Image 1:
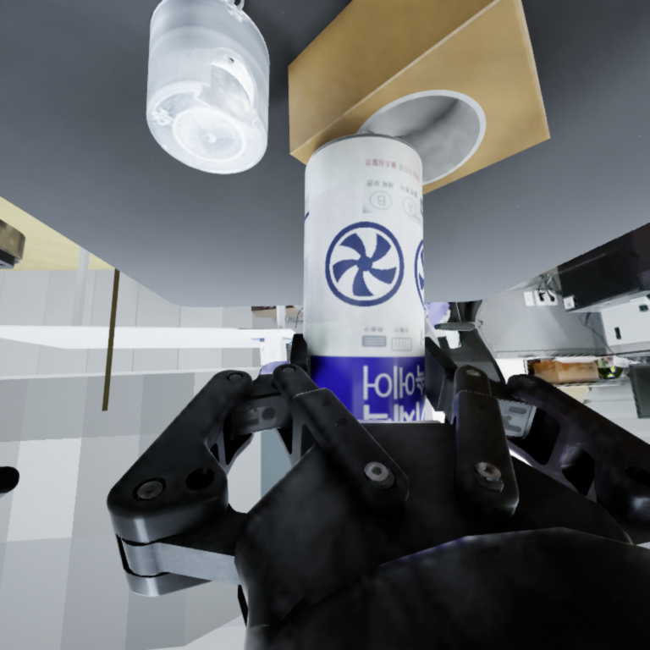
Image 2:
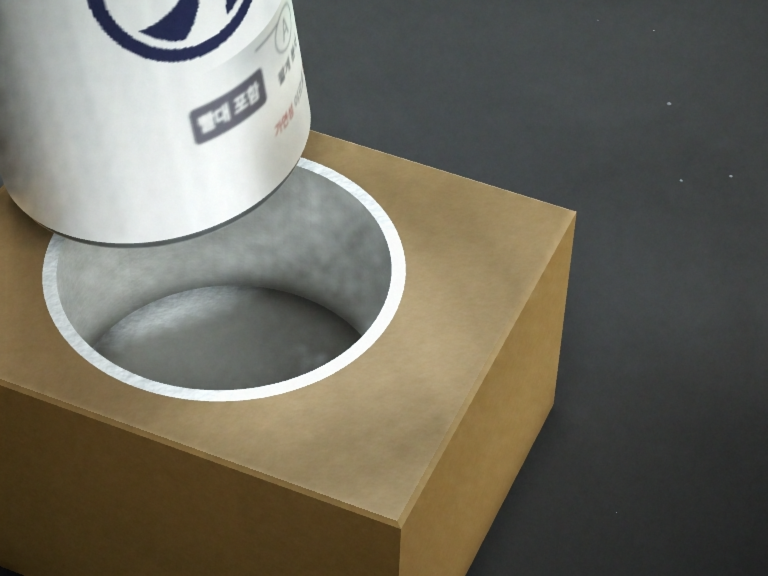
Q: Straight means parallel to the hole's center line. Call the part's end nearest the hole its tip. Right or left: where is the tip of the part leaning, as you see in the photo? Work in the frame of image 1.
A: right

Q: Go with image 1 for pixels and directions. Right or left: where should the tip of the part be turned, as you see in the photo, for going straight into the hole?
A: left

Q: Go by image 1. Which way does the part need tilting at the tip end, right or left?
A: Left

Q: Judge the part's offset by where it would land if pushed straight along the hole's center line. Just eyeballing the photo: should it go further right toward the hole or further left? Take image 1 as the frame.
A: It should go further right.

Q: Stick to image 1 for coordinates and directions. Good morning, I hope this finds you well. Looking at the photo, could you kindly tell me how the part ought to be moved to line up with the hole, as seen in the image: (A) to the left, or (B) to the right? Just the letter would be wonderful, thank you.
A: B

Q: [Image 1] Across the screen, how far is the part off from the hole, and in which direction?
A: 27.4 mm to the left

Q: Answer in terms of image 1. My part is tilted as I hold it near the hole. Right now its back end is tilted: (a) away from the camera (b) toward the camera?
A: a
